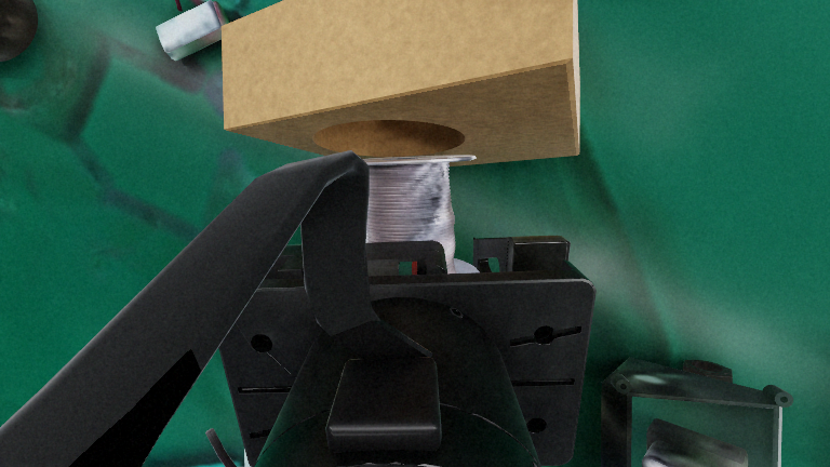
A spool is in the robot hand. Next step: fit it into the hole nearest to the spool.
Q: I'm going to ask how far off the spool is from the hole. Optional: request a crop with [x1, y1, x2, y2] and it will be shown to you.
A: [260, 80, 580, 400]
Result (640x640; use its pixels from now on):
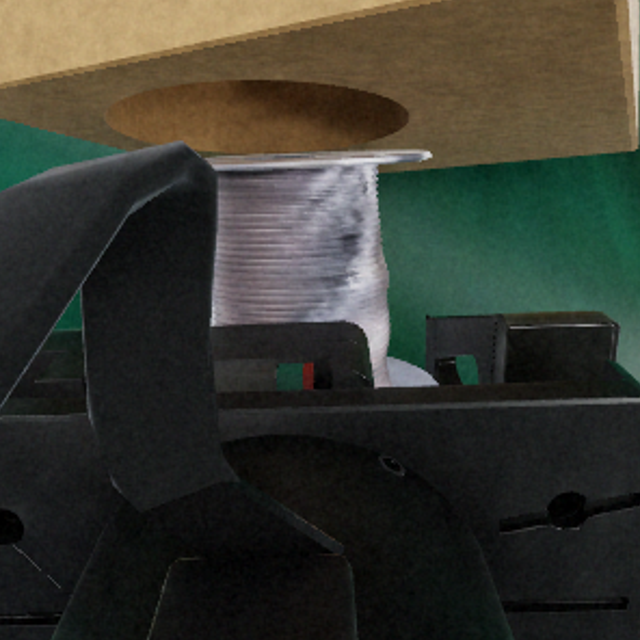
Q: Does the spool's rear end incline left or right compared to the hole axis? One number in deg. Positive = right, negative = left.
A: 2.0
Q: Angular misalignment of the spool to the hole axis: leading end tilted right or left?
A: left
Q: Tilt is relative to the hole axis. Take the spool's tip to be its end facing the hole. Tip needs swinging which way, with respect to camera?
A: Away from the camera.
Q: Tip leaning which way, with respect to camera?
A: Toward the camera.
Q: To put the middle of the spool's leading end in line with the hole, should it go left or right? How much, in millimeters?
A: left, 5.4 mm
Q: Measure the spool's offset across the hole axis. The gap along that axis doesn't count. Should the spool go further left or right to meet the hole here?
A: left
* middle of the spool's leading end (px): (282, 155)
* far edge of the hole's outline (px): (260, 153)
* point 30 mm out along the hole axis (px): (260, 257)
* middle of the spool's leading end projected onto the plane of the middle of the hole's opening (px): (282, 125)
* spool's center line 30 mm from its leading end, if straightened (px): (284, 287)
